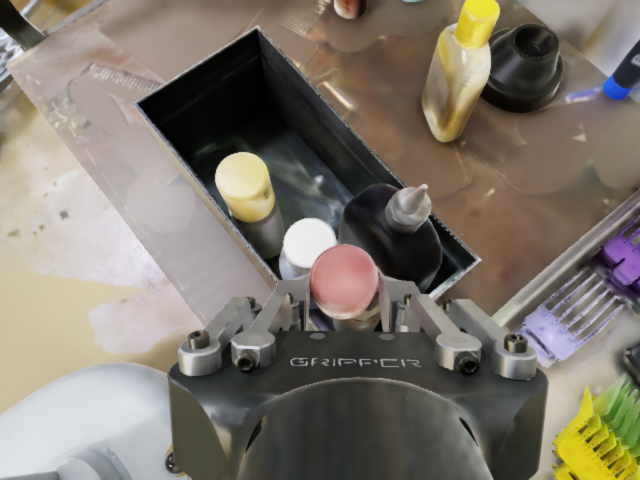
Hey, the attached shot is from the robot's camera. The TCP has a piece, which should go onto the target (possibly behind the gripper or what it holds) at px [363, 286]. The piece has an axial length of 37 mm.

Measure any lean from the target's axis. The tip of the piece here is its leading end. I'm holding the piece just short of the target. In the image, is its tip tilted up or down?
Up
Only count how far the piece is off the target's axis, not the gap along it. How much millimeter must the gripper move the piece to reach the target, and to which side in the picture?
11 mm to the right
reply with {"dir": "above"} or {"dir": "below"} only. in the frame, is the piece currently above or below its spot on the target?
{"dir": "below"}
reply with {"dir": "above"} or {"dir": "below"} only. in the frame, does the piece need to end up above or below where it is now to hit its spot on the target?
{"dir": "above"}
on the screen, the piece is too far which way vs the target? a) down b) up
a
